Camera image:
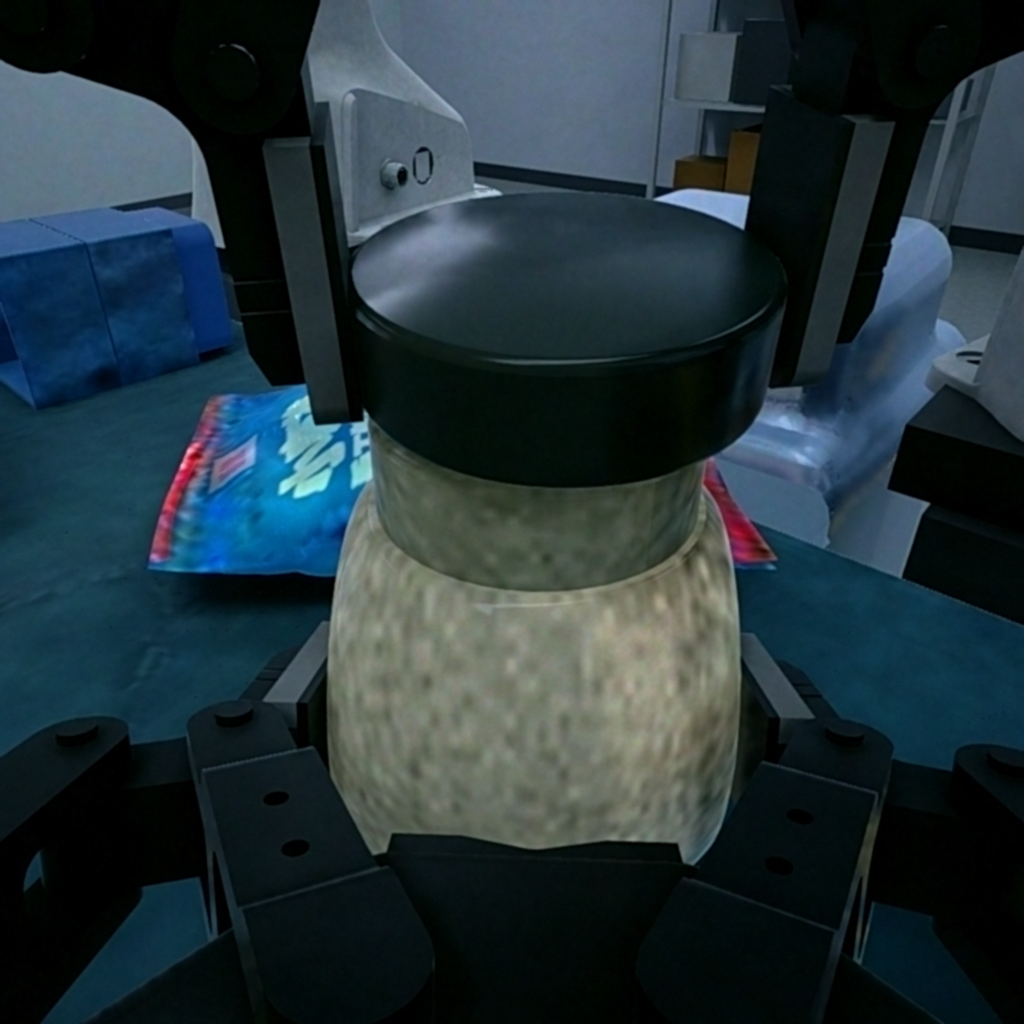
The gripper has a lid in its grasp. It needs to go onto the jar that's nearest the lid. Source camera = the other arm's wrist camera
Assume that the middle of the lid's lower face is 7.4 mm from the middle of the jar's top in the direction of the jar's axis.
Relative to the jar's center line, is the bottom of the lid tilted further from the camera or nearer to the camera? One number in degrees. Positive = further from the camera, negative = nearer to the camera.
7

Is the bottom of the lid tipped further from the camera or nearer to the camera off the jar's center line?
Further

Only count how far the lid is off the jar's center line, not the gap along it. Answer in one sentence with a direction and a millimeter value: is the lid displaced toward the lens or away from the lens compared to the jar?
It is displaced 3.6 mm toward the lens.

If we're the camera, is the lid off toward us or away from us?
toward us
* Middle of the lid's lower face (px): [559, 372]
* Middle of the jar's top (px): [538, 405]
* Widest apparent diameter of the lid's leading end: 406 px
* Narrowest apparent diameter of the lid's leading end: 203 px
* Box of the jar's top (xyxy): [366, 344, 712, 491]
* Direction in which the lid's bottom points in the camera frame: [0.01, 0.78, 0.63]
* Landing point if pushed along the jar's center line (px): [557, 416]
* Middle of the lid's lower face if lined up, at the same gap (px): [539, 362]
